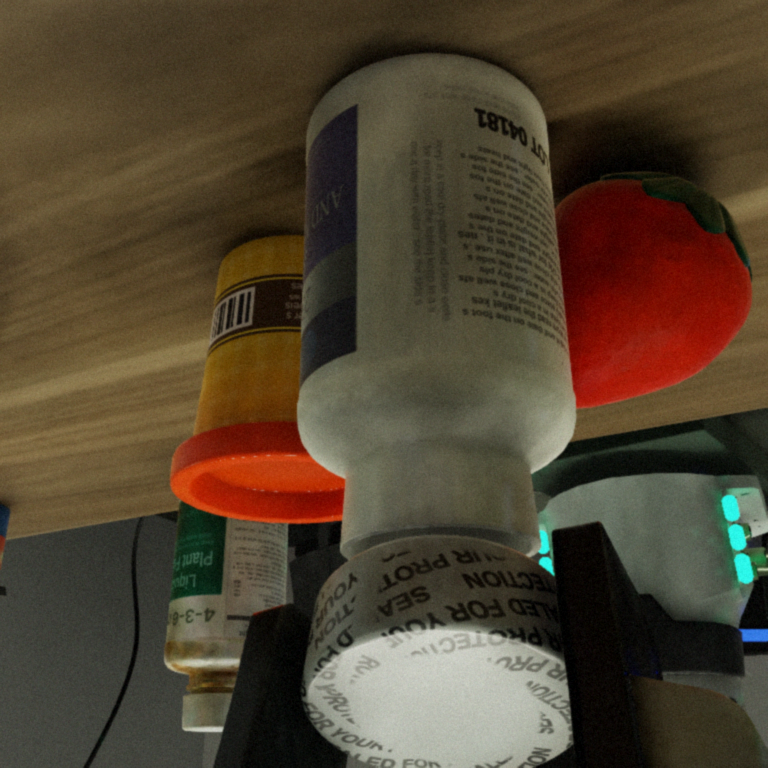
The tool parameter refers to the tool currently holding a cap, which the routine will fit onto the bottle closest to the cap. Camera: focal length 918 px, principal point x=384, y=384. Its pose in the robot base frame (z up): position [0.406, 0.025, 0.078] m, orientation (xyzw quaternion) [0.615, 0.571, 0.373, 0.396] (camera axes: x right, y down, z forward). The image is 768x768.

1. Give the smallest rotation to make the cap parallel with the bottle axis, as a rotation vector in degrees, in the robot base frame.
[-1, 27, 0]
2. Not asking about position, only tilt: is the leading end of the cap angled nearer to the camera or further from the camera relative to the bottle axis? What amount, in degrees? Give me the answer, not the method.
further, 27°
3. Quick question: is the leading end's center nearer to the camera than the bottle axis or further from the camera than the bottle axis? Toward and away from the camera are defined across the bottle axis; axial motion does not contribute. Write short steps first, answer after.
Leading end at x=442, y=613, bottle at x=440, y=551
Gap along the axis ≈ 10.0 mm
Pushed straight on, it lands at x=440, y=548
Its miss has a component of 3.1 px nearer to the camera
Scale that way ≈ 1.55 px/mm
Offset = 3.1 / 1.55 = 2.0 mm
=> nearer
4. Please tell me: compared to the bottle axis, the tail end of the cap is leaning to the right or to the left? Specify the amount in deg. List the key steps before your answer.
Leading end at x=442, y=613
10 mm back along its center line: x=442, y=671
If it were straight, that would be at x=444, y=682
The difference has a component of 1.9 px to the left
At about 6.94 px/mm, that's 1.9 / 6.94 = 0.3 mm
Its tail end leans asin(0.3 / 10) = 2° that way, so its leading end points to the right
=> left, 2°
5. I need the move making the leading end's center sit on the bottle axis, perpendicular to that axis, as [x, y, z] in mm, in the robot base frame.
[2.0, 0.0, 0.0]
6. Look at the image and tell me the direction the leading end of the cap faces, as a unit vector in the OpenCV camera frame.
[0.05, -0.63, 0.77]
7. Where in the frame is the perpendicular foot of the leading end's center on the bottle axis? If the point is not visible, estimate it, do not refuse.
x=442, y=615
